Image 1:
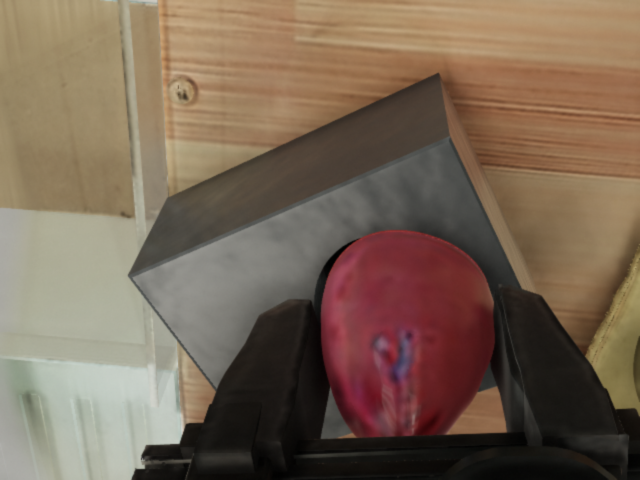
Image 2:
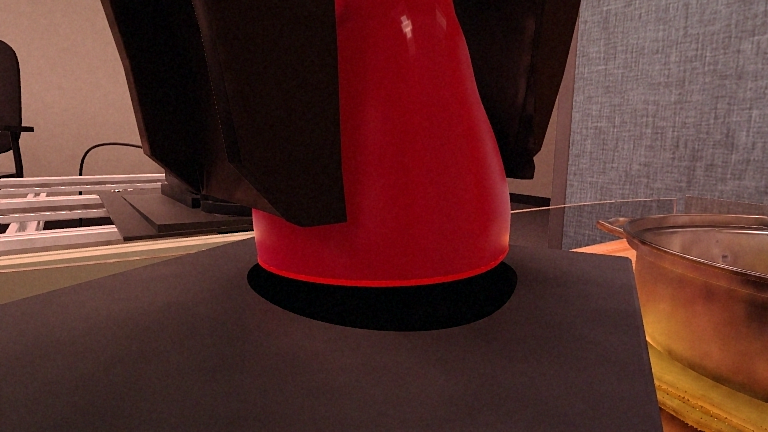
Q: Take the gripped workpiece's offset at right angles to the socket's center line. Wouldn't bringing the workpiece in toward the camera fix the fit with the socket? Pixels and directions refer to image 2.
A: Yes
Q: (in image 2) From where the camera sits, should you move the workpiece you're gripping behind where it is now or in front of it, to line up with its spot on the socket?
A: In front
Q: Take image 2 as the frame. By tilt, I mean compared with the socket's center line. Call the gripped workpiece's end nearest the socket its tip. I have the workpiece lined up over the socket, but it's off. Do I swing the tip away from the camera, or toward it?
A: Away from the camera.
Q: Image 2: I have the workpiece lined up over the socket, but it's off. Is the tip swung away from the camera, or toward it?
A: Toward the camera.
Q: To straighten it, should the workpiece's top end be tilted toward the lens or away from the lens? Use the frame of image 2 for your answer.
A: Toward the lens, 3 degrees.
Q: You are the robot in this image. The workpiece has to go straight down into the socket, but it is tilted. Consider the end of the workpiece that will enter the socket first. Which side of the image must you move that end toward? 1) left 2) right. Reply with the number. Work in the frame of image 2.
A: 1
